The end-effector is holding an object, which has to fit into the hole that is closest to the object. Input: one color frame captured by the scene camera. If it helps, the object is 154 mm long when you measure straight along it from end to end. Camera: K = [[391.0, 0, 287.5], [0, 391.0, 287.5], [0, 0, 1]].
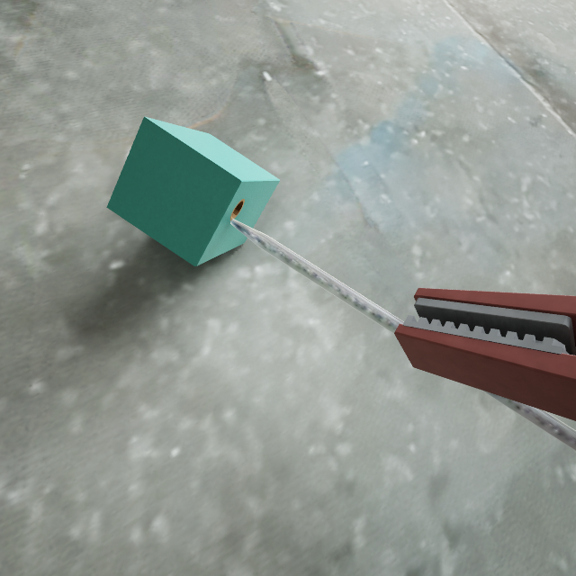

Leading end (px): (231, 221)
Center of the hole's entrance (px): (237, 209)
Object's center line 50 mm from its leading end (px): (350, 296)
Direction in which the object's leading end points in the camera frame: [-0.83, -0.54, 0.11]
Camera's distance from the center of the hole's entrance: 14.5 cm
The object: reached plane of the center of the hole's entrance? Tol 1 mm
Yes
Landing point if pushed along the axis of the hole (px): (230, 220)
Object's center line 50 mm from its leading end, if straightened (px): (347, 298)
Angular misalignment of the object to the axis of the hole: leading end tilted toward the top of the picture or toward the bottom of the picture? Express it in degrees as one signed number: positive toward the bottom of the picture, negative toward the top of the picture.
1
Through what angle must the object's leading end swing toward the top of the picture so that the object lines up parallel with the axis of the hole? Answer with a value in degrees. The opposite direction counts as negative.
1
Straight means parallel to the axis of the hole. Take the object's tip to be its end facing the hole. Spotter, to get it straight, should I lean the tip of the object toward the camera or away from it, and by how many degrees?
Toward the camera, 4°
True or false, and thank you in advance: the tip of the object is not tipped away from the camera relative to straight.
False
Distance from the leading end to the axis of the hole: 0.005 m
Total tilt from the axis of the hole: 4°
